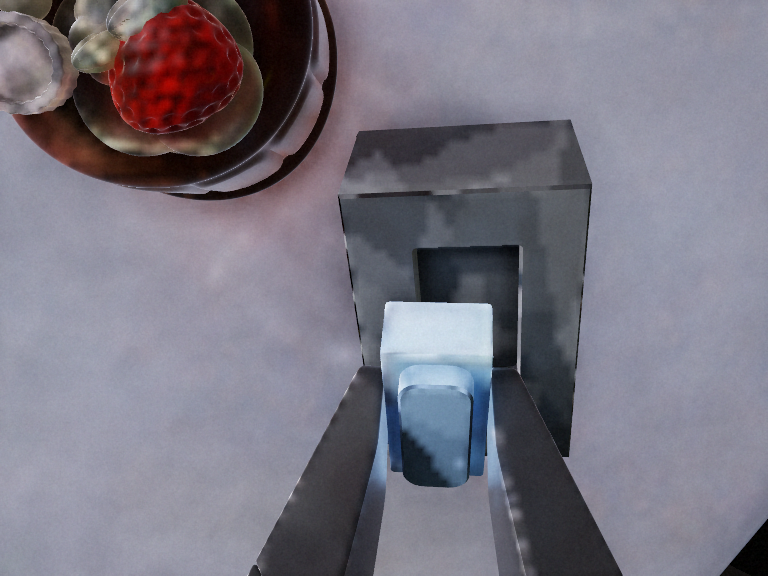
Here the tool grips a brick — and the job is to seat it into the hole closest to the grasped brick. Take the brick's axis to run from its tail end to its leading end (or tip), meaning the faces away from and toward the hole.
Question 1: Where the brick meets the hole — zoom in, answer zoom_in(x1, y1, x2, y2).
zoom_in(290, 150, 620, 480)
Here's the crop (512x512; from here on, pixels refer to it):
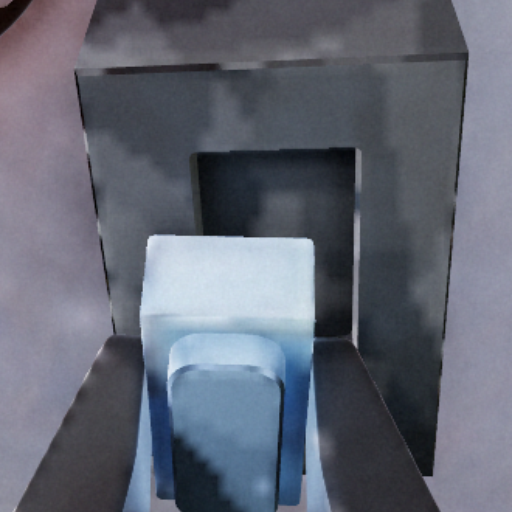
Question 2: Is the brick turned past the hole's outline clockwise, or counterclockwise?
clockwise
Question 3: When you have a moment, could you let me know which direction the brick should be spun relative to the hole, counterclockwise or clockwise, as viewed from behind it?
Counterclockwise
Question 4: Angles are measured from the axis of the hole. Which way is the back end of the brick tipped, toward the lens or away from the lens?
Away from the lens
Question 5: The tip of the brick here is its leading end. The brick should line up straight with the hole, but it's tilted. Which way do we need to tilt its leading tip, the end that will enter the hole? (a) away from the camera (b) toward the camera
a
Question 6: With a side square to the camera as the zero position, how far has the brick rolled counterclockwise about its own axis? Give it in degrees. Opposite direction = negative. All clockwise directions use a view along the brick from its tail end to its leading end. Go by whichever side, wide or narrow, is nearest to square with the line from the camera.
1
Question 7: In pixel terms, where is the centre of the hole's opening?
(278, 274)
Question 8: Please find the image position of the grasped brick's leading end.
(230, 340)
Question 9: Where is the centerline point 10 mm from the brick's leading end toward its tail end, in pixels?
(227, 418)
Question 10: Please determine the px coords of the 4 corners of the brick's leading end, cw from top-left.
(147, 234), (314, 237), (299, 430), (162, 424)
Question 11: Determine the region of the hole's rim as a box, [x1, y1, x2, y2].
[188, 147, 361, 381]
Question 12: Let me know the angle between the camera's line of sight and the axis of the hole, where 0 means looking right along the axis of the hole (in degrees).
38 deg
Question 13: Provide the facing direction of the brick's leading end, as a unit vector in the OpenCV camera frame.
[0.09, -0.69, 0.72]
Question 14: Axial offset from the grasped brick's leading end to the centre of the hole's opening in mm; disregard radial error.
12.0 mm
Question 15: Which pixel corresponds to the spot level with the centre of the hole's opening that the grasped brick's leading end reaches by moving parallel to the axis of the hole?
(233, 271)
